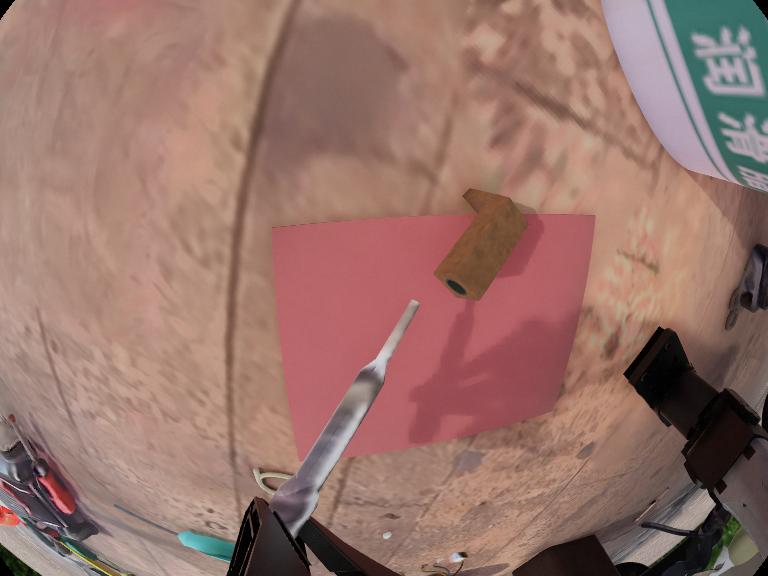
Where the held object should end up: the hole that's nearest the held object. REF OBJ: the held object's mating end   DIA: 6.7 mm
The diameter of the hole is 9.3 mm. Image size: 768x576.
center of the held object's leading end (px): (416, 302)
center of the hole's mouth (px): (456, 287)
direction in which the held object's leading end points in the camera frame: [0.50, -0.84, 0.19]
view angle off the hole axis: 71°
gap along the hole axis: 15 mm
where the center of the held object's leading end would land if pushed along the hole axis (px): (437, 273)
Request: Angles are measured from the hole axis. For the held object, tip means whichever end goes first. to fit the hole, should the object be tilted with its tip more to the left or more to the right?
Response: right
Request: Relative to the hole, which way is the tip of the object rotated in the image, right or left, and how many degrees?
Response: Left, 8 degrees
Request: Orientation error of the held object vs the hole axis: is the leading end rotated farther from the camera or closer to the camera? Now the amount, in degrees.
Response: 1° closer
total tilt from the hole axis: 8°
